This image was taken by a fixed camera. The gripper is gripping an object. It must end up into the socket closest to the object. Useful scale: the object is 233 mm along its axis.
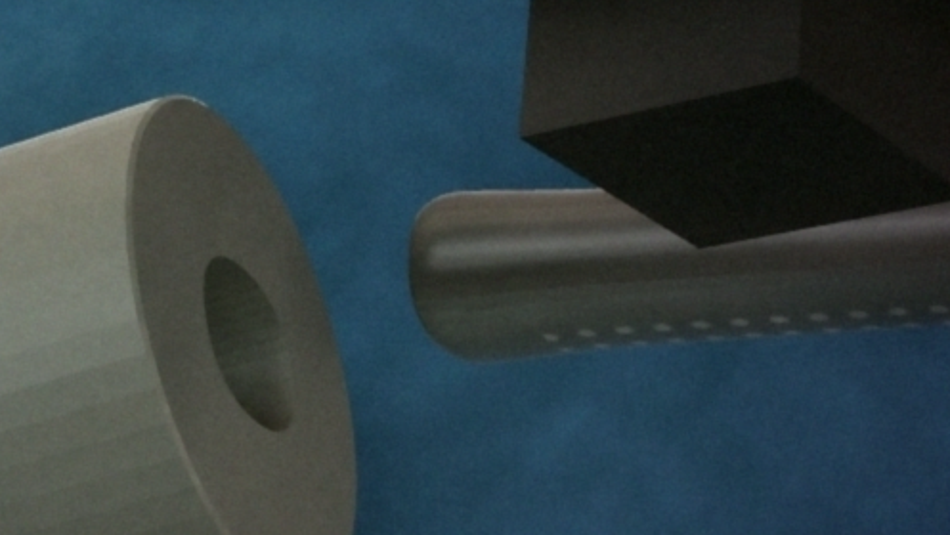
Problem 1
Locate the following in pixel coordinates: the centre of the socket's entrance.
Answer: [249, 344]
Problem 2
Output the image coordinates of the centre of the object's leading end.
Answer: [441, 280]
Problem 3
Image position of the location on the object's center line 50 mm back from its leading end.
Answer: [849, 251]
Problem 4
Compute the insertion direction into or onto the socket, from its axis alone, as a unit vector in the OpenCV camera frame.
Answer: [-0.90, 0.27, 0.35]
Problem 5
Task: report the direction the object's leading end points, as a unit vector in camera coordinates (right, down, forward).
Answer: [-0.89, 0.07, 0.45]
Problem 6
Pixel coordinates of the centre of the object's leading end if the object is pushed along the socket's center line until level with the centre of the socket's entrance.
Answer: [227, 342]
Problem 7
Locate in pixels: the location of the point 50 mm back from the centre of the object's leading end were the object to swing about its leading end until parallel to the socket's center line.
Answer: [844, 163]
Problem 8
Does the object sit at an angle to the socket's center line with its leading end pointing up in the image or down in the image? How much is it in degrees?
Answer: up, 11 degrees
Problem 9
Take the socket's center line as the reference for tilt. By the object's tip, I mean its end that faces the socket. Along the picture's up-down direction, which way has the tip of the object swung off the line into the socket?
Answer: Upward
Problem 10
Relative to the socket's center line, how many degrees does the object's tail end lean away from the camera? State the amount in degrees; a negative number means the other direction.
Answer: -6
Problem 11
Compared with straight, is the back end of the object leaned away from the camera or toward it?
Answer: Toward the camera
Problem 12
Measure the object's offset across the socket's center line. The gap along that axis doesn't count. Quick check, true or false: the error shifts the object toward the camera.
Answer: True
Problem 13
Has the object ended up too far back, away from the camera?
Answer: No
